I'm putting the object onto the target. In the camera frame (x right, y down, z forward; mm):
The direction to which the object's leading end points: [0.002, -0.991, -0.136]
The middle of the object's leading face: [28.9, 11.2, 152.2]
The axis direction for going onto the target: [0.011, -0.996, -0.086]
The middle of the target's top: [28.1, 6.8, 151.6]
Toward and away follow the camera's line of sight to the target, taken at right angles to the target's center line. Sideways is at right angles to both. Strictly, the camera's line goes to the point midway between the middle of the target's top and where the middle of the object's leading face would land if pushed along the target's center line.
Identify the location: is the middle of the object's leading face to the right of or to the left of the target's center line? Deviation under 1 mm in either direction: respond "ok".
ok
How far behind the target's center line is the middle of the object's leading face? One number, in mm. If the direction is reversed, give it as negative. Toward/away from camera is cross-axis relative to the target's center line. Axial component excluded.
0.4
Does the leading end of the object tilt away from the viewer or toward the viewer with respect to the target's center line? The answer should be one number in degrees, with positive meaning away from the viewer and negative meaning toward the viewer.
-3
